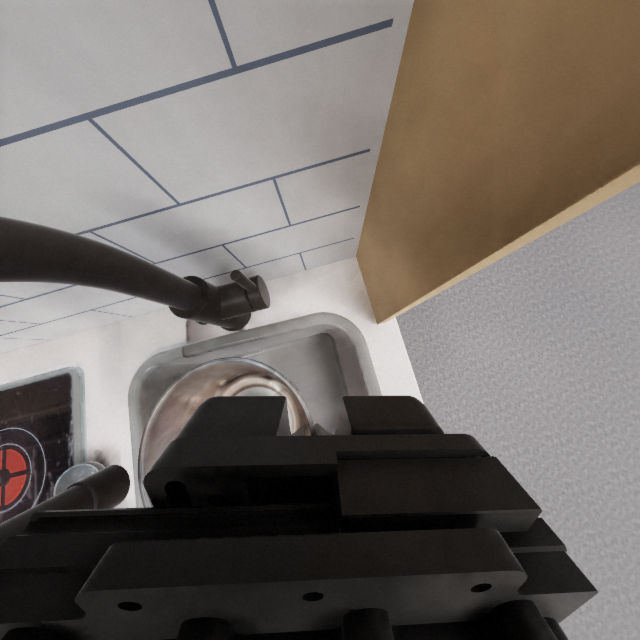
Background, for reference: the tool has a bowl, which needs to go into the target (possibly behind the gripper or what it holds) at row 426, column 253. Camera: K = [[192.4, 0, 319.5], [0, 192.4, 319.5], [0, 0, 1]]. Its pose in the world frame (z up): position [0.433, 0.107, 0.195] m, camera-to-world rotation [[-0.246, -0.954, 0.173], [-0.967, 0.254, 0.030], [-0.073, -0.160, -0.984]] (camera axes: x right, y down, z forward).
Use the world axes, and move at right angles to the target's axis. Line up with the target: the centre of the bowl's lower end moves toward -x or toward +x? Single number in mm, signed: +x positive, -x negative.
-3
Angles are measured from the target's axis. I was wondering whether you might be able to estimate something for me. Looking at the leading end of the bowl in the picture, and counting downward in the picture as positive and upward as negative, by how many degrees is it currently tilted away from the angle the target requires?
+3°
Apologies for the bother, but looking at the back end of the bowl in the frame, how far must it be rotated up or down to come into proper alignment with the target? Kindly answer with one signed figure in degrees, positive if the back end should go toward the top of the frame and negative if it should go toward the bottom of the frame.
-3°
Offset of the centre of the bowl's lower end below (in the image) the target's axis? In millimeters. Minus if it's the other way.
-4
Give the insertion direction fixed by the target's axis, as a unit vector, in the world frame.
[0.00, 0.00, -1.00]
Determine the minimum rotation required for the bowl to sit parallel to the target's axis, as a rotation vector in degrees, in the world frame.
[0, -3, 0]
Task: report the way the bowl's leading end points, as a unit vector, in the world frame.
[-0.05, 0.00, -1.00]
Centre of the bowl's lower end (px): (256,425)
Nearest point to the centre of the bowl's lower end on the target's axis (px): (249,430)
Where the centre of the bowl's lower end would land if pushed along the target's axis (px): (259,421)
